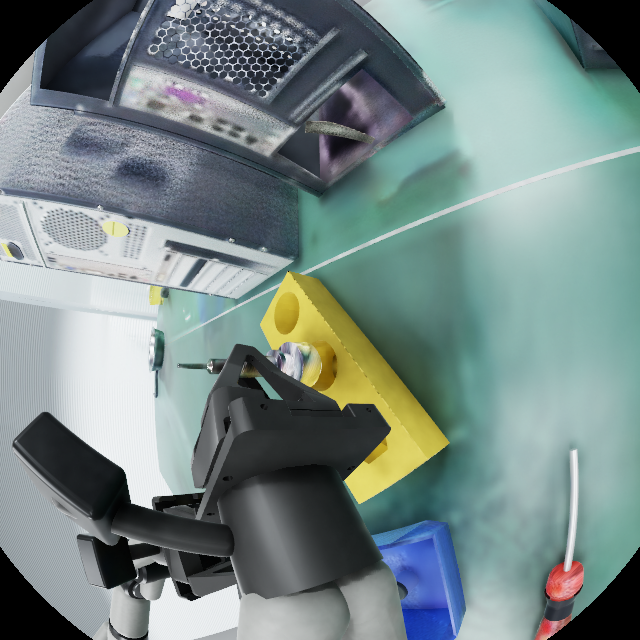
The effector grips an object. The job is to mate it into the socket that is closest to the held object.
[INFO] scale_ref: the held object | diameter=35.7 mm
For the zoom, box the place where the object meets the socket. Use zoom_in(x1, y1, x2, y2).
zoom_in(140, 260, 390, 510)
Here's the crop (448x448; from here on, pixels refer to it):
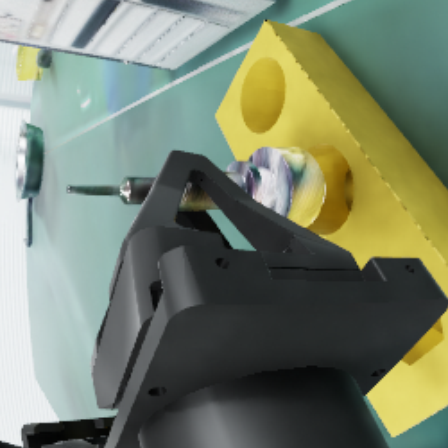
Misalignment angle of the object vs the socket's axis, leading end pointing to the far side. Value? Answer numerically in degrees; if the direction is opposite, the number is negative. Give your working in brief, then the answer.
If it were straight, the object would be seen about 49° from end-on
It's seen about 48° from end-on
Its back end leans 49 - 48 = 1° to the near side, so its leading end points to the far side
Answer: 1
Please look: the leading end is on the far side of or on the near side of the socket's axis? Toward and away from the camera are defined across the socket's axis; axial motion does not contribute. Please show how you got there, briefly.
Leading end at x=306, y=188, socket at x=320, y=189
Gap along the axis ≈ 5.0 mm
Pushed straight in, it lands at x=314, y=188
Its miss has a component of 5.8 px to the far side
Scale that way ≈ 1.48 px/mm
Offset = 5.8 / 1.48 = 3.9 mm
Answer: far side
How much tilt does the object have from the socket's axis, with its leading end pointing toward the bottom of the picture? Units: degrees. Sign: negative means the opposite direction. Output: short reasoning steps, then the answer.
Leading end at x=306, y=188
50 mm back along its center line: x=209, y=190
If it were straight, that would be at x=208, y=187
The difference has a component of 3.4 px toward the bottom of the picture
At about 2.59 px/mm, that's 3.4 / 2.59 = 1.3 mm
Its back end leans asin(1.3 / 50) = 1° that way, so its leading end points toward the top of the picture
Answer: -1
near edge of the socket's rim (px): x=354, y=189
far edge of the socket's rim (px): x=291, y=189
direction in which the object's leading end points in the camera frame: [0.72, 0.09, 0.69]
